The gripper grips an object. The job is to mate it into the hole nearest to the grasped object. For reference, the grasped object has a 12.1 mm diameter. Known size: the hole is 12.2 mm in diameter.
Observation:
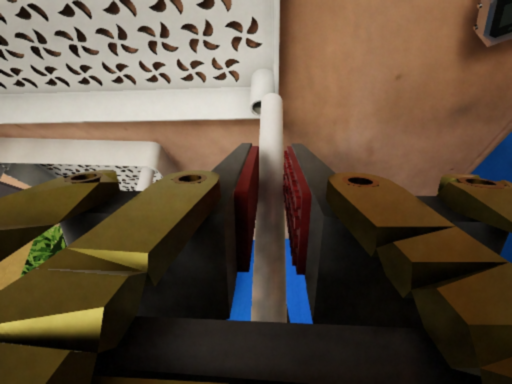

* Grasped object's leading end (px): (271, 101)
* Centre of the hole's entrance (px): (262, 108)
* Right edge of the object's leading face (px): (282, 101)
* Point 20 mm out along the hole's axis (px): (261, 135)
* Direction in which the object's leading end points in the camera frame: [0.04, -0.85, 0.52]
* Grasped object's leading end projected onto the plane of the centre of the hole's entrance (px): (271, 96)
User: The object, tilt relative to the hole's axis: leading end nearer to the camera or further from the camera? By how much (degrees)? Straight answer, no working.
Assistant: Further, 9°
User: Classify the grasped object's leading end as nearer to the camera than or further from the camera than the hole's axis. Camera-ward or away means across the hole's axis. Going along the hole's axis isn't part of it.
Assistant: Nearer
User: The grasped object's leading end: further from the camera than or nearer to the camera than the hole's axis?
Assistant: Nearer
